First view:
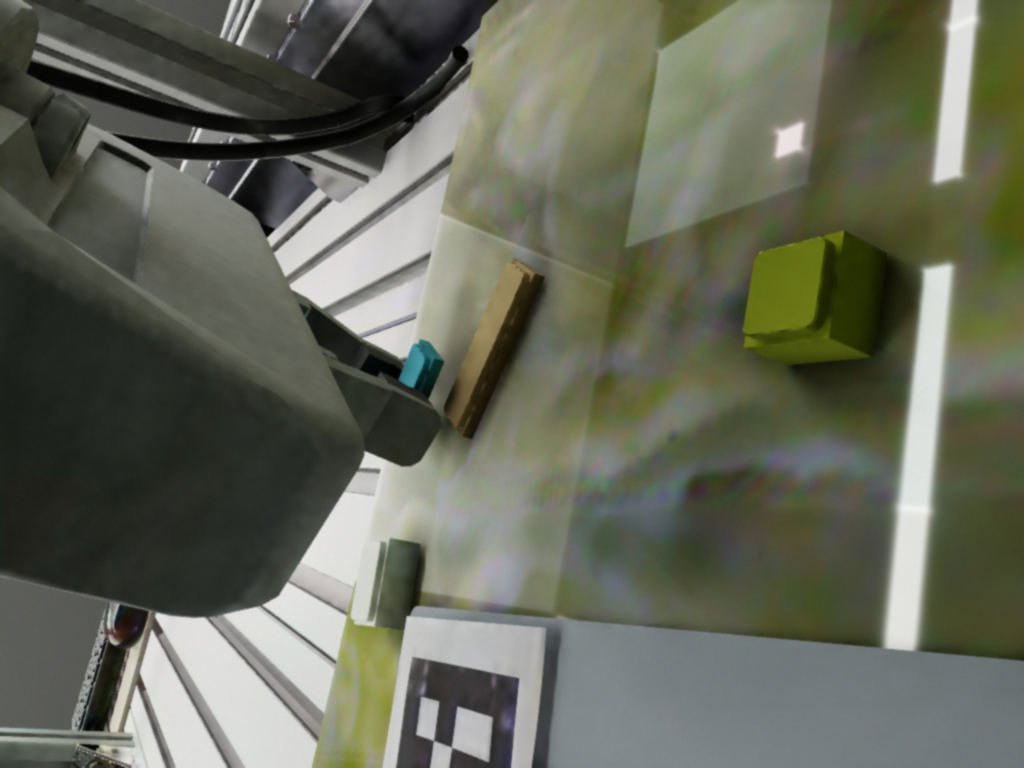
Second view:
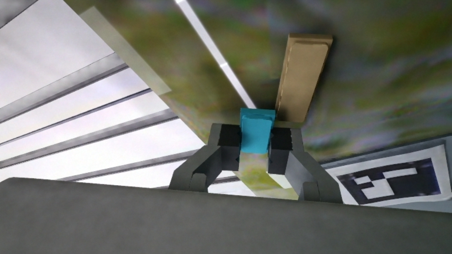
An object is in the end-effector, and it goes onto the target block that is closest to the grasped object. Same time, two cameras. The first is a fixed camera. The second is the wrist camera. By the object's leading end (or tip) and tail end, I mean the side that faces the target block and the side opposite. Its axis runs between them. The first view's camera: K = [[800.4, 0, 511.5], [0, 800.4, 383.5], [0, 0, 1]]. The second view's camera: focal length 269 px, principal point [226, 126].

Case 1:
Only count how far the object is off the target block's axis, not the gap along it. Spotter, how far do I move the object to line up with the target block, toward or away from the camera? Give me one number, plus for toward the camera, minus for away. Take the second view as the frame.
+23.4 mm
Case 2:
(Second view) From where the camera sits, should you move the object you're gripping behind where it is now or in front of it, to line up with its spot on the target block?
In front
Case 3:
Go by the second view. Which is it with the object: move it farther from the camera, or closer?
Move it closer to the camera, 23.4 mm.
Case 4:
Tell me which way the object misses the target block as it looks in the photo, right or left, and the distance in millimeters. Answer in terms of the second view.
Left, 19.6 millimeters
